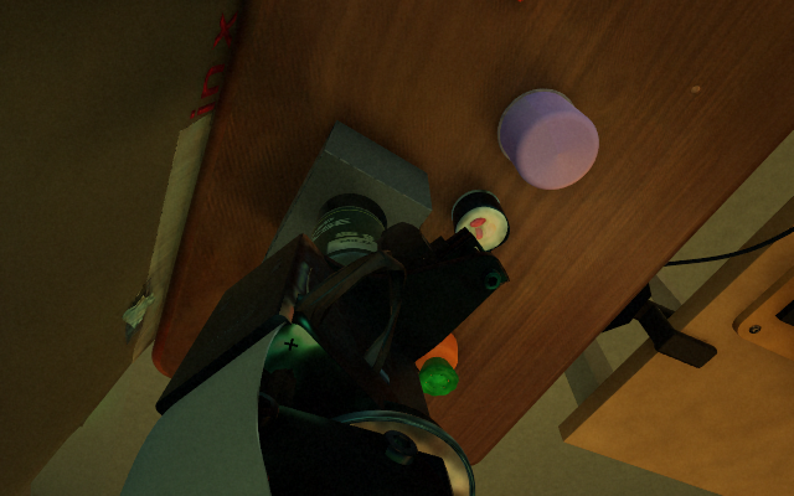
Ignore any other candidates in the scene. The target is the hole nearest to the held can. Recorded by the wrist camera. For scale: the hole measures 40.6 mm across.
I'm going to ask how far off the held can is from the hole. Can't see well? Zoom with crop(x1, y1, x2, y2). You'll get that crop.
crop(270, 140, 430, 300)
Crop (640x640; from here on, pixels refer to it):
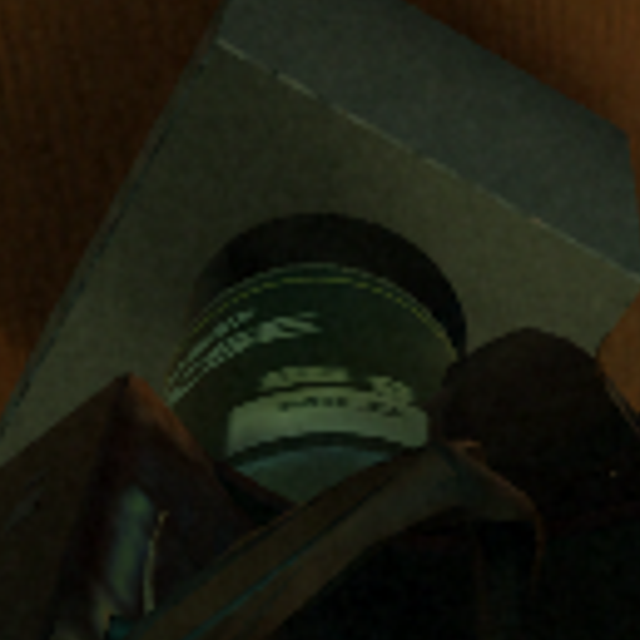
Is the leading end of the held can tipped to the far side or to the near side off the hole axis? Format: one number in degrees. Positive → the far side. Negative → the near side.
14.5
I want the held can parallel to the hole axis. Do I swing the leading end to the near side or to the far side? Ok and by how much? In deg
Near side, 14.5°
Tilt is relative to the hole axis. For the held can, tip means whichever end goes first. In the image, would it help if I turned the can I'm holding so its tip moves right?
Yes
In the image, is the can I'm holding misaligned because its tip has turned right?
No
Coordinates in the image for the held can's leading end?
x=316, y=412
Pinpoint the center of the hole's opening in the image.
x=325, y=343
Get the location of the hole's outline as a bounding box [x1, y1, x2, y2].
[183, 213, 468, 463]
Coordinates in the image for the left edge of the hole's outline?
x=184, y=316
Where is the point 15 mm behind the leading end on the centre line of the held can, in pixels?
x=318, y=447
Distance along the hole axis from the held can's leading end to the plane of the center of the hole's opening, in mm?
22.6 mm
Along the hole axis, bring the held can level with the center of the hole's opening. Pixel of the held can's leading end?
x=331, y=330
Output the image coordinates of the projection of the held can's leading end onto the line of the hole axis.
x=310, y=425
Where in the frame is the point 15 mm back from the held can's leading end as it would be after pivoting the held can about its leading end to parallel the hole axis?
x=304, y=473
